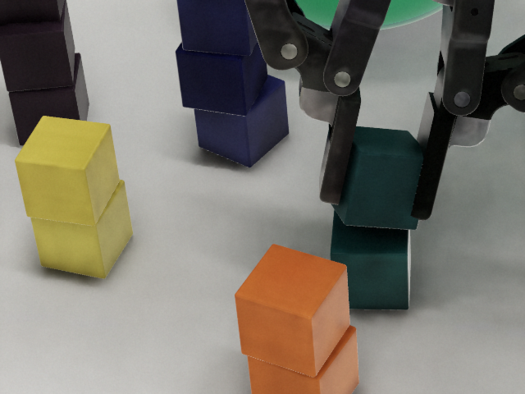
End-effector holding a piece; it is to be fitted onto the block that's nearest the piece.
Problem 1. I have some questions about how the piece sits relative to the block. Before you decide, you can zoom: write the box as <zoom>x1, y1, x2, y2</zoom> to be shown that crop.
<zoom>270, 130, 430, 290</zoom>
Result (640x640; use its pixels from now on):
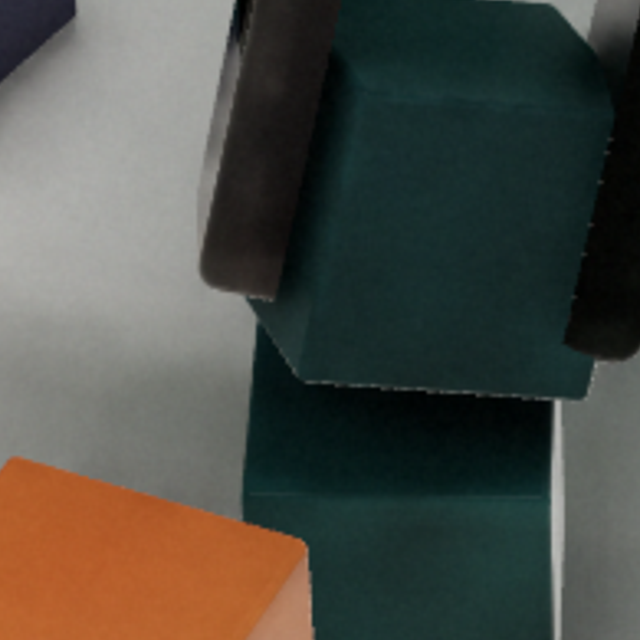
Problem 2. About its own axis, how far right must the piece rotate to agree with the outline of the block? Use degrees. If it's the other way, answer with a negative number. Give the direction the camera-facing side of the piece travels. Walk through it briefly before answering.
Across its bottom, its midline runs from (254, 321) to (541, 341)
Matched to the block, that would run from (248, 302) to (548, 360)
So it's rolled about 18° right
Answer: -18
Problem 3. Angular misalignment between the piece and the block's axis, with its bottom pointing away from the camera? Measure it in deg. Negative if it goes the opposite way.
-19
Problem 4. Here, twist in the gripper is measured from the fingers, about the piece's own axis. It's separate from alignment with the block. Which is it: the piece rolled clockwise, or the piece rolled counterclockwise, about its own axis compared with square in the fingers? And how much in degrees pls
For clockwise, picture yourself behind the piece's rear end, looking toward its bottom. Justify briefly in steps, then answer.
Across its bottom, its midline runs from (254, 321) to (541, 341)
Square in the fingers, that would run from (248, 305) to (548, 357)
So it's rolled about 15° counterclockwise
Answer: Counterclockwise, 15°
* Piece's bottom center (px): (398, 331)
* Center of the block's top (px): (401, 396)
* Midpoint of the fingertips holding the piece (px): (410, 285)
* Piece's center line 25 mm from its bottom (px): (460, 51)
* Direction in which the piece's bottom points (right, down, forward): [-0.18, 0.91, 0.36]
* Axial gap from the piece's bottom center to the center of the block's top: 7.1 mm
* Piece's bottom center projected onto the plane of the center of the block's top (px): (401, 396)
